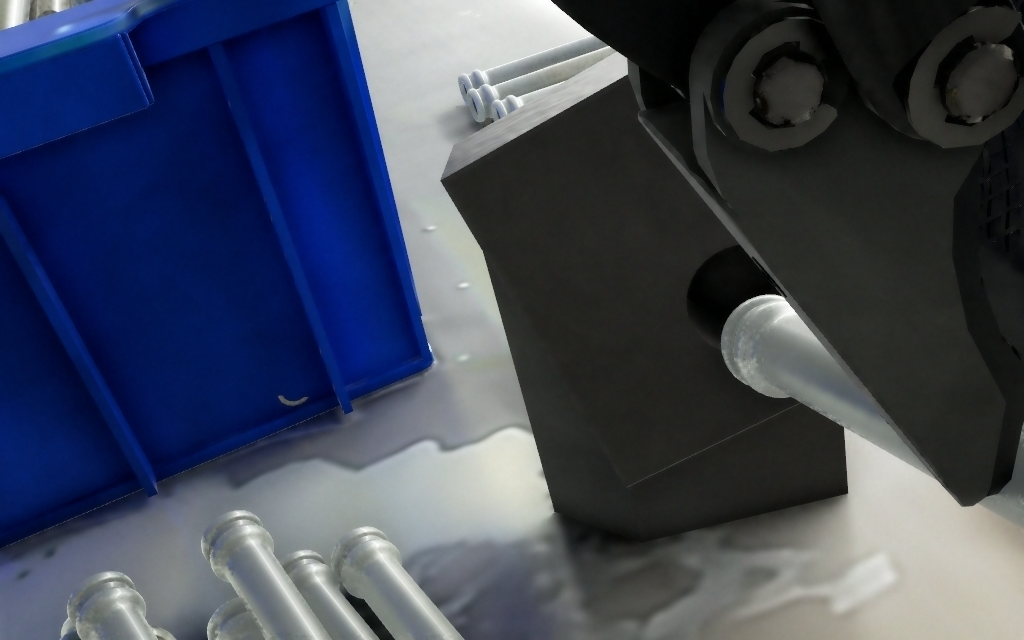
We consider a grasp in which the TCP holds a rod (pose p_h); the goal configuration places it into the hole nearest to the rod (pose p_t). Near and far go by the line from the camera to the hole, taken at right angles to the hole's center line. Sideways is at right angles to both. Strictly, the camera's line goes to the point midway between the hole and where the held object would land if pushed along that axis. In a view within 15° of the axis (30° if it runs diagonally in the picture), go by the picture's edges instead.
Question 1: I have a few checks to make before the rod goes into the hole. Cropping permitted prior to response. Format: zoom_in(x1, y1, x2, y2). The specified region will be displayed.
zoom_in(580, 220, 890, 530)
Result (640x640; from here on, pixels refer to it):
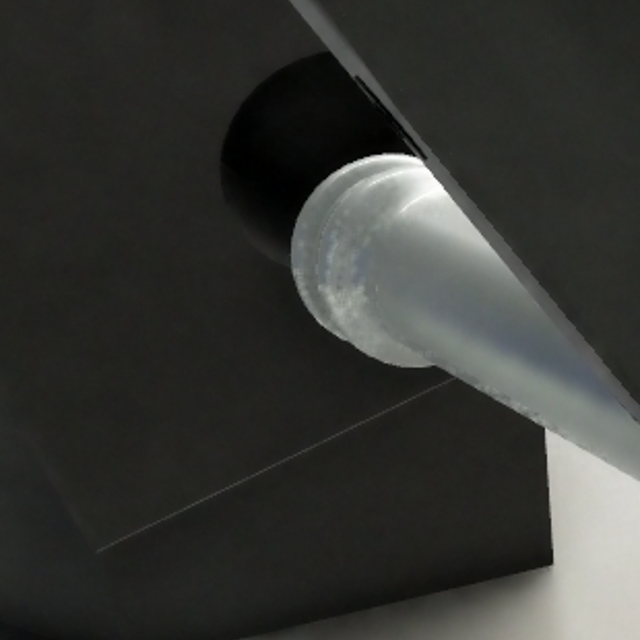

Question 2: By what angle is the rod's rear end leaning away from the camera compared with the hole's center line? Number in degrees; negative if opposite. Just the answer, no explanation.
-5

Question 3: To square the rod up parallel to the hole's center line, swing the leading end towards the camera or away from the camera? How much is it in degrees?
towards, 5 degrees
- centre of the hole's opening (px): (339, 164)
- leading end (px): (378, 247)
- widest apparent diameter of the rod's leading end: 195 px
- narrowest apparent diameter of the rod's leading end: 181 px
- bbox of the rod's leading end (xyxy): [285, 151, 471, 342]
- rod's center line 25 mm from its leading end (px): (518, 313)
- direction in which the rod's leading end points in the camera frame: [-0.14, -0.15, 0.98]
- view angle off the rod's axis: 23 degrees
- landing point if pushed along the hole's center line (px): (334, 166)
